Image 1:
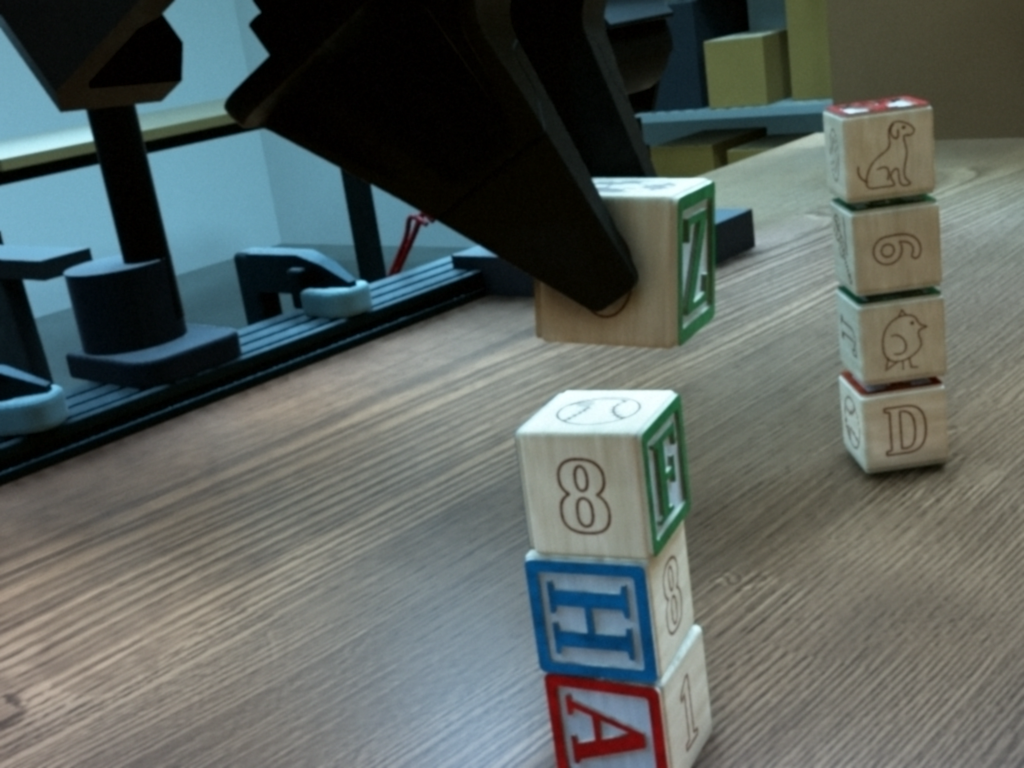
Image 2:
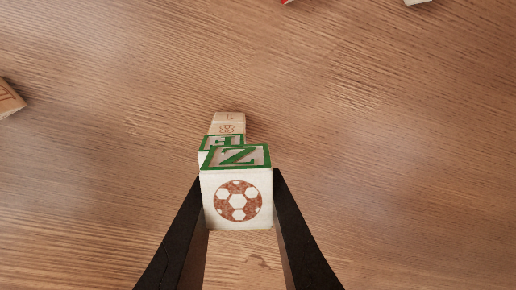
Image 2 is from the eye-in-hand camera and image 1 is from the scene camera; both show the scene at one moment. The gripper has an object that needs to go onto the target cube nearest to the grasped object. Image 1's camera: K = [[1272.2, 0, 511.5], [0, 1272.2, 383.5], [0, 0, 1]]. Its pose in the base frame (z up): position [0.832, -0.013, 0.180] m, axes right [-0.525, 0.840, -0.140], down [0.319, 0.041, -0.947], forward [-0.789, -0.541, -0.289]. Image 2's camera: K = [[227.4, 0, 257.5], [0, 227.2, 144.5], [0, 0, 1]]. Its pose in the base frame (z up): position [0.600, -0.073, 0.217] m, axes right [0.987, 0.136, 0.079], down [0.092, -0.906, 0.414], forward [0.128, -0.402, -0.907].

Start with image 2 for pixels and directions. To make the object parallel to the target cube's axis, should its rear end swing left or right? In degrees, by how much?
Right, 4°

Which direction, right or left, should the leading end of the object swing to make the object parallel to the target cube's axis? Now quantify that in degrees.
Left, 4°

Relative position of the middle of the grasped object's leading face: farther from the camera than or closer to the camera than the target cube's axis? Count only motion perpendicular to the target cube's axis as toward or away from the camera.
Closer

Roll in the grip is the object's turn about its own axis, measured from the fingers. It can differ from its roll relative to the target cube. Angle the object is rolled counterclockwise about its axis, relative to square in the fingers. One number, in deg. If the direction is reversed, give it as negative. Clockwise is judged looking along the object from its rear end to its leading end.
-1

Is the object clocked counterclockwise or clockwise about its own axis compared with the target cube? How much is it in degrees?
Counterclockwise, 1°

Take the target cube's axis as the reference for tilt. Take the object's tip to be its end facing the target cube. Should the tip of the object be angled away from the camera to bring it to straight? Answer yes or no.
no

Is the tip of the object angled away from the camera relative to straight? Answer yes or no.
yes

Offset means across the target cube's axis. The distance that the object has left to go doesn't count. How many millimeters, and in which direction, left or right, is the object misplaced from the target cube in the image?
10.9 mm, right

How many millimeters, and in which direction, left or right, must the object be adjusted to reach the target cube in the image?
10.9 mm, left

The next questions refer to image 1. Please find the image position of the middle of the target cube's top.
[598, 409]

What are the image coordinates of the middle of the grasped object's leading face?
[628, 329]

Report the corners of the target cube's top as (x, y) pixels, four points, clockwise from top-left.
[511, 432], [561, 388], [681, 387], [641, 433]

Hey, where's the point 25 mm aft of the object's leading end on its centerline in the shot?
[626, 209]

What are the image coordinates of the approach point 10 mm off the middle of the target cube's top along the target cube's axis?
[593, 367]

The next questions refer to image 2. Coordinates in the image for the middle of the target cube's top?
[222, 171]

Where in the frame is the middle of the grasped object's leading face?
[241, 170]

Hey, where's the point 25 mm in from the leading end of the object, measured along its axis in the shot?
[238, 195]

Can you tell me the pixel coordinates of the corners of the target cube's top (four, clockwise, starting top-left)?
[196, 152], [245, 150], [246, 189], [202, 192]

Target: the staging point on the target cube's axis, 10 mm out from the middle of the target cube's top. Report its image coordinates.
[221, 180]

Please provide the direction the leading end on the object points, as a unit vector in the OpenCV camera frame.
[-0.01, -0.34, 0.94]

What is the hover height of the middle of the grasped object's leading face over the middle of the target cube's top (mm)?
22.0 mm

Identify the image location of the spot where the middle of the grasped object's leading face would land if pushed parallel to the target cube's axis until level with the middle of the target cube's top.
[241, 151]

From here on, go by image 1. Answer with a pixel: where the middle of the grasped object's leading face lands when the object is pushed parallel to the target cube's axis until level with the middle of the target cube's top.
[639, 429]

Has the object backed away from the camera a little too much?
No
